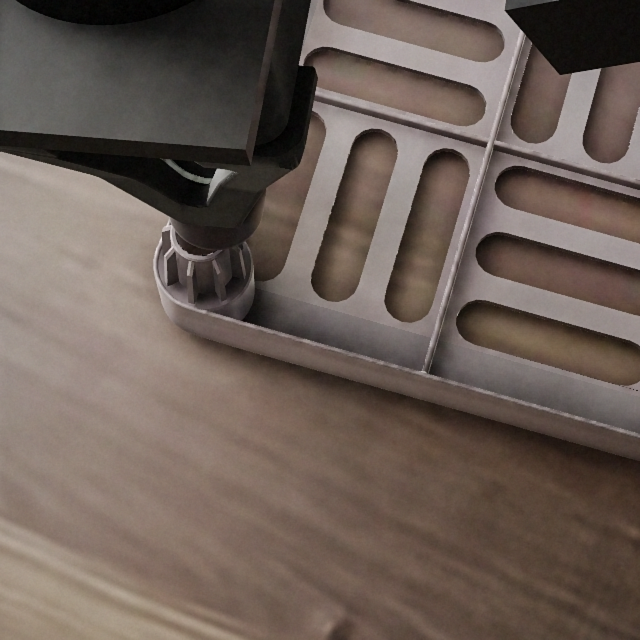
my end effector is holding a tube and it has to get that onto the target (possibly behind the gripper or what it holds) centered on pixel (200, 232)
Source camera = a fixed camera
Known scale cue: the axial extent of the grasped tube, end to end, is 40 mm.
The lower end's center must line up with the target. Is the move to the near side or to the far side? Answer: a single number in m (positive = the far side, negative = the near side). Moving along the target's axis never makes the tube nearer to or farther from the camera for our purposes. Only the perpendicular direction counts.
-0.0050
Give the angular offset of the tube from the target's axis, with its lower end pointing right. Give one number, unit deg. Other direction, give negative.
-1
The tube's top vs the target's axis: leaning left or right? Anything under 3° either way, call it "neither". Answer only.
neither
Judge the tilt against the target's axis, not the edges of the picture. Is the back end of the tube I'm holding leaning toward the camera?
No.
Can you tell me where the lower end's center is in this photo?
(215,209)
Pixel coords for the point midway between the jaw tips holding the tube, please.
(216,162)
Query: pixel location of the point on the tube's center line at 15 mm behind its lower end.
(215,180)
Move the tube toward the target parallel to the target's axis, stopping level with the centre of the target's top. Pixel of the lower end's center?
(215,212)
